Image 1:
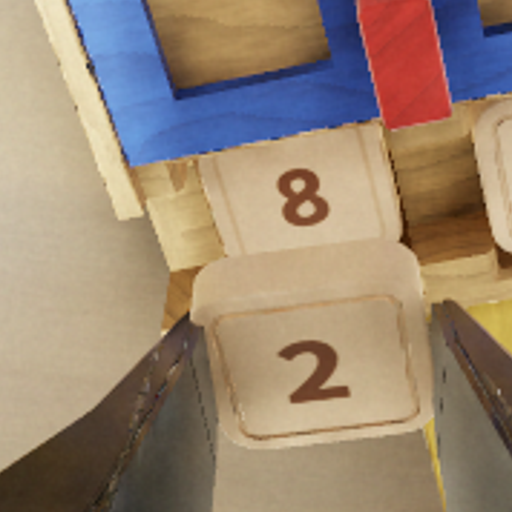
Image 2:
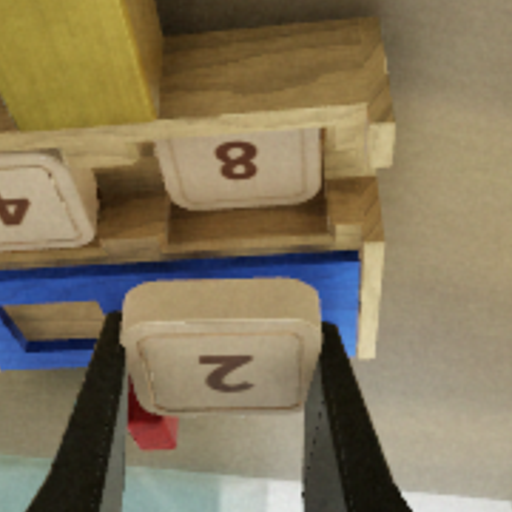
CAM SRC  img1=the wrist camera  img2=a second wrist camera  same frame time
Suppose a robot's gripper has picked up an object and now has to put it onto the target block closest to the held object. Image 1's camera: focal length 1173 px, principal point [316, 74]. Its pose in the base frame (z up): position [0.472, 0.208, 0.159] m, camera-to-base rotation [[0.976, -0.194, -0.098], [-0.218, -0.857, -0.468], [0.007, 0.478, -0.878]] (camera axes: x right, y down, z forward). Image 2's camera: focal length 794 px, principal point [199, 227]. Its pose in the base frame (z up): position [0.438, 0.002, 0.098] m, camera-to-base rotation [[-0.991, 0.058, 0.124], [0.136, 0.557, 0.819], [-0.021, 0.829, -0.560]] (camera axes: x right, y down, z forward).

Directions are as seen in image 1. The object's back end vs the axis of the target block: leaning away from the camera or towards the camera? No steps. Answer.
away

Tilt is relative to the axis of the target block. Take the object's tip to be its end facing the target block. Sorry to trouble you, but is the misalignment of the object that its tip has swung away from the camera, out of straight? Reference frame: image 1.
No

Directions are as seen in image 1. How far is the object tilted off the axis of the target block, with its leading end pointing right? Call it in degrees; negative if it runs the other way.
-1

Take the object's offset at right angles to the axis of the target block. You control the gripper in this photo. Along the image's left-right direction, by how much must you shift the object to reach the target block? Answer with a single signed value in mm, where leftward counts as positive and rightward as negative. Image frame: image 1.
+2.3 mm

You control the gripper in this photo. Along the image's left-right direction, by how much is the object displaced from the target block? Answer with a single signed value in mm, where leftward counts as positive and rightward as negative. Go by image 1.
-2.3 mm

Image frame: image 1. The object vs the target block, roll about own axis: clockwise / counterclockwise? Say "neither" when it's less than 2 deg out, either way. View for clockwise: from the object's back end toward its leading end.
clockwise

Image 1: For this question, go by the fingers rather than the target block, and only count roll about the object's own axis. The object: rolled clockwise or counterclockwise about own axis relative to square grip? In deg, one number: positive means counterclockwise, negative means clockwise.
7

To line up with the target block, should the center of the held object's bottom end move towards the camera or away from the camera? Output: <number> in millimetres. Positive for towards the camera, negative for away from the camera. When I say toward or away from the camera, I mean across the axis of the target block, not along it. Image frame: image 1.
-1.9

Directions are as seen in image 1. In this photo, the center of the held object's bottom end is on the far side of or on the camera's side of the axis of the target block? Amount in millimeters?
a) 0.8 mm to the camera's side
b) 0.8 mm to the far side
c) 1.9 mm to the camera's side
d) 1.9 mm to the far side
c

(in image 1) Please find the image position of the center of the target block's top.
[300, 196]

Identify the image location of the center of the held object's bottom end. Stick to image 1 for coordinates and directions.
[316, 325]

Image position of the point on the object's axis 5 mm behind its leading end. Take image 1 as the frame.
[317, 355]

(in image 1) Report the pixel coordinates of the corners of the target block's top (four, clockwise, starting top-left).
[184, 138], [372, 100], [409, 252], [234, 285]

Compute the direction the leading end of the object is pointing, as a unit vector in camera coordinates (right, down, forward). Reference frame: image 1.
[-0.02, -0.56, 0.83]

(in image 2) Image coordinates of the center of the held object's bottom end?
[224, 330]

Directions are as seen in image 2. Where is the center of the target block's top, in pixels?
[238, 162]

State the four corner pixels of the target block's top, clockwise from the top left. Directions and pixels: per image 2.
[142, 113], [319, 98], [322, 203], [172, 214]

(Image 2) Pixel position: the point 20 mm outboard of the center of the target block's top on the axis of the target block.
[239, 260]

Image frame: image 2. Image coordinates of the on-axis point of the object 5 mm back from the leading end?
[223, 359]

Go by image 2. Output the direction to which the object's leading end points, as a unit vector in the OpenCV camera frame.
[0.02, -0.77, 0.63]

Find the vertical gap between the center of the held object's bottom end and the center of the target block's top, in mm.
31.7 mm

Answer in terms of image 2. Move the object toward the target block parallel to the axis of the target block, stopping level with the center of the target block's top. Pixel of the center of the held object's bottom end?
[224, 167]

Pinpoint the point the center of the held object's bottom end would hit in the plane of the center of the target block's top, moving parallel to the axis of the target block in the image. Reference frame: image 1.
[315, 186]
